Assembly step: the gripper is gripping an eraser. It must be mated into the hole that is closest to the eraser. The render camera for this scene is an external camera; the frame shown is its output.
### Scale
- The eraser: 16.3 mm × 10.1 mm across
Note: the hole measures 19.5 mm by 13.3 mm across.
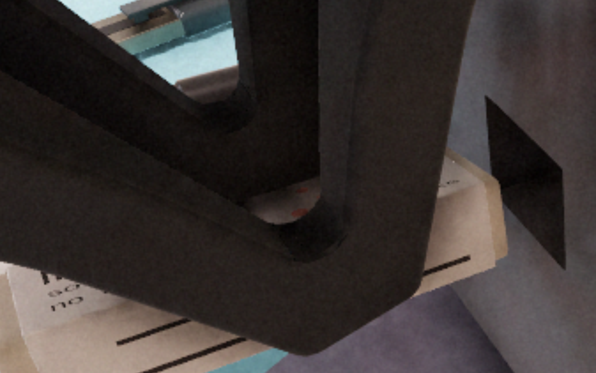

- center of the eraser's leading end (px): (474,195)
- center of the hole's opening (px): (524,181)
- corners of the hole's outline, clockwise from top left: (484,92), (562,168), (565,272), (492,191)
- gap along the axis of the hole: 6.1 mm
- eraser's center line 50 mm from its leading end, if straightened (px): (10,338)
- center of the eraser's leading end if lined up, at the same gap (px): (475,196)
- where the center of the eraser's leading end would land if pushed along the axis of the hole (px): (522,180)
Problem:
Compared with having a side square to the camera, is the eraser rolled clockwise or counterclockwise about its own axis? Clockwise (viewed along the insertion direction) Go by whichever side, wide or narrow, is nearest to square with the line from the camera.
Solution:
clockwise
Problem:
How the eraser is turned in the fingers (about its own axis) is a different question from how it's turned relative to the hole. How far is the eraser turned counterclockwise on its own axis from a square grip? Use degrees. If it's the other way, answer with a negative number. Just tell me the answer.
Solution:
17
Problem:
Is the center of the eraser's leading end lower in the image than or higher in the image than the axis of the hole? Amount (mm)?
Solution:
higher, 0.1 mm
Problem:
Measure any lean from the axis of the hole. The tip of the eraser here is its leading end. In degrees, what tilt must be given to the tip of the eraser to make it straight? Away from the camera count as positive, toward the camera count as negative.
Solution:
-3°
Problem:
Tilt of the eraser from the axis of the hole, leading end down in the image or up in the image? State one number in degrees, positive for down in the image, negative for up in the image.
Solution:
-1
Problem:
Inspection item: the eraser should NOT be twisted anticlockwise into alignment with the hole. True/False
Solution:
True
